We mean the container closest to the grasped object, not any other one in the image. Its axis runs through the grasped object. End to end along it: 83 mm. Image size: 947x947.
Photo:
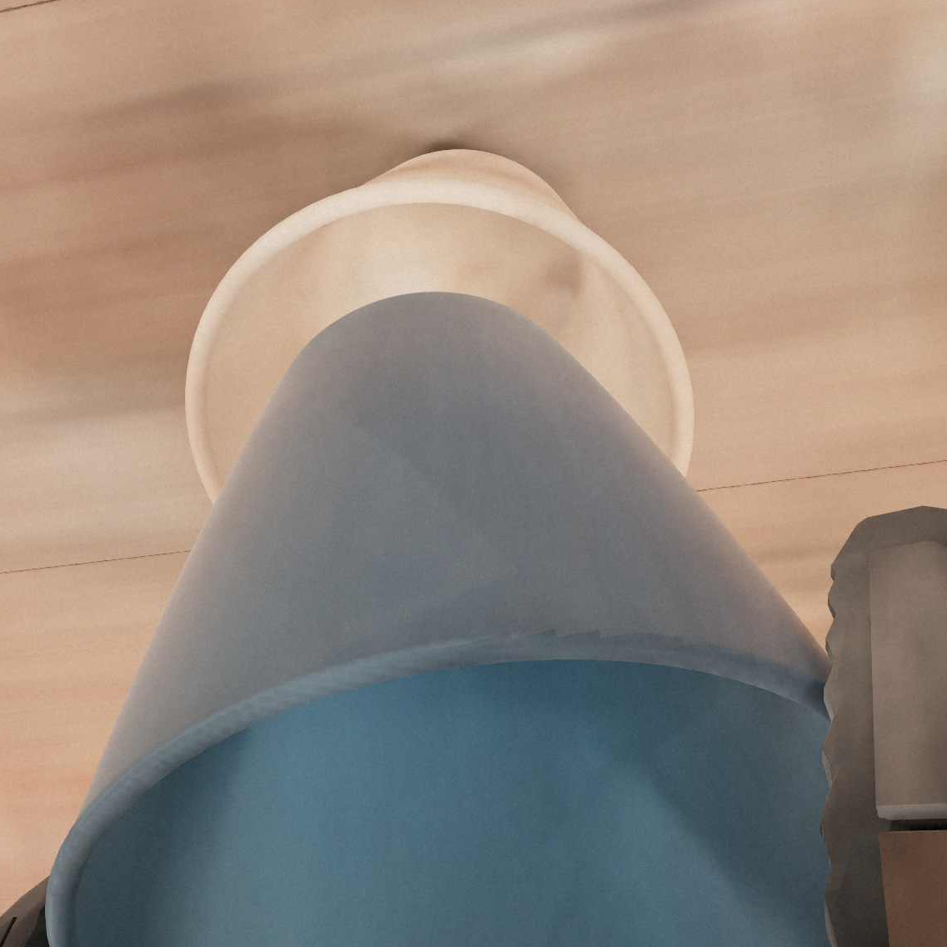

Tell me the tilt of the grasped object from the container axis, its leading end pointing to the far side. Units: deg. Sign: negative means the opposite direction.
-7
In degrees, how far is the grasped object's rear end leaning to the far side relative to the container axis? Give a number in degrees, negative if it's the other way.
7
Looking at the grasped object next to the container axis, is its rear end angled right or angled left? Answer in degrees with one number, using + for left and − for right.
-11
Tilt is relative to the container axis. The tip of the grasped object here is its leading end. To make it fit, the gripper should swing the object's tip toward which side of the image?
Right
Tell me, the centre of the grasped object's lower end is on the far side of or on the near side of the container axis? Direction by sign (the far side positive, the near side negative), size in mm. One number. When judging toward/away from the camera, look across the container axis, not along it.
-9.5
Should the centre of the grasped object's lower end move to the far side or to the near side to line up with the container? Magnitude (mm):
9.5 mm to the far side
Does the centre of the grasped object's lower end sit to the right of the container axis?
No
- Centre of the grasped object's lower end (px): (428, 419)
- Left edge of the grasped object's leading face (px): (276, 408)
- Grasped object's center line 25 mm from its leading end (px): (442, 524)
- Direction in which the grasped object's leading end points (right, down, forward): [-0.09, -0.59, 0.80]
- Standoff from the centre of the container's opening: 10.4 mm
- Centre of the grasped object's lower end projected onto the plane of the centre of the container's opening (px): (433, 390)
